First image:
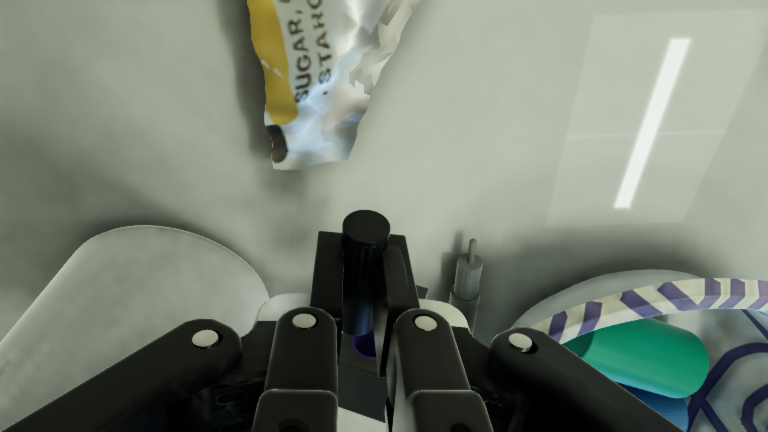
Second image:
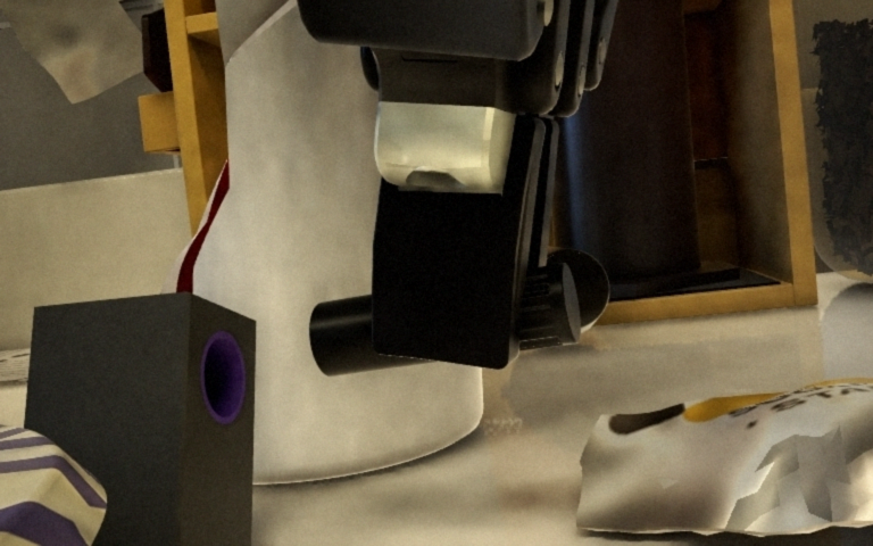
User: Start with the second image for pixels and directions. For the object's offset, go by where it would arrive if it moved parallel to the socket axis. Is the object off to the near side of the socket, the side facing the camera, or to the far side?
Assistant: far
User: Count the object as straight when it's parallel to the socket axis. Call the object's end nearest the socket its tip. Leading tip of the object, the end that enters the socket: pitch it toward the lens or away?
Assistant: Toward the lens
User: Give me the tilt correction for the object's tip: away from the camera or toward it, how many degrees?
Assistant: Toward the camera, 4°
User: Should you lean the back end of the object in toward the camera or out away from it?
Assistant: away
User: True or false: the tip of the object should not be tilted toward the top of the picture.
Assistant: False
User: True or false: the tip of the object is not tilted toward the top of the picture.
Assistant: True
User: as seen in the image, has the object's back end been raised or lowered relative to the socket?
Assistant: it's been raised.
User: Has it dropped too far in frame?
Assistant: No
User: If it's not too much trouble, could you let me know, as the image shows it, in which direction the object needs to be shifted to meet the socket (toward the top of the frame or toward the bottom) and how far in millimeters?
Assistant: Toward the bottom of the frame, 5 mm
